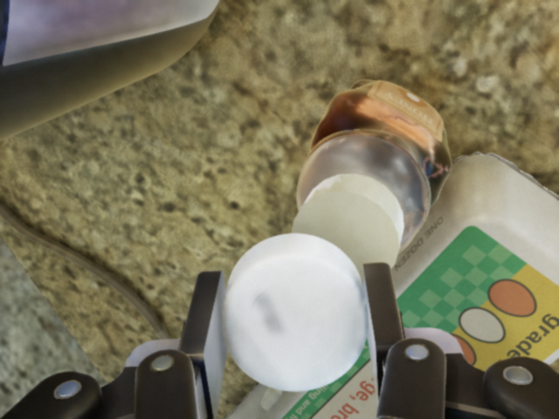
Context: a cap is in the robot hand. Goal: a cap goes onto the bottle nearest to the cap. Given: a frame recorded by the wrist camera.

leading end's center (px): (295, 300)
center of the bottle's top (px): (344, 241)
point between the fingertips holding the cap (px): (294, 294)
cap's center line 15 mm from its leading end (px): (294, 319)
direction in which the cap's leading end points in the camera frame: [0.04, -0.20, 0.98]
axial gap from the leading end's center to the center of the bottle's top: 24.6 mm
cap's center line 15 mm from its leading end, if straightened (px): (280, 329)
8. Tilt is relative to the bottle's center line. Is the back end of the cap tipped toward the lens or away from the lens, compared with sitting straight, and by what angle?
Toward the lens, 17°
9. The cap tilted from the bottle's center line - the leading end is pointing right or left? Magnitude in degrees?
left, 9°
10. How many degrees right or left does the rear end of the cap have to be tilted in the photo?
9° left.
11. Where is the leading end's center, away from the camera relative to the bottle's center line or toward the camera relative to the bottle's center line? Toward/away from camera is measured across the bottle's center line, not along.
away
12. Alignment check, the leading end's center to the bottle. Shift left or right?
right
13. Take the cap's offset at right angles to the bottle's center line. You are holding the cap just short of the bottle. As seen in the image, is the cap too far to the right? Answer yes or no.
No
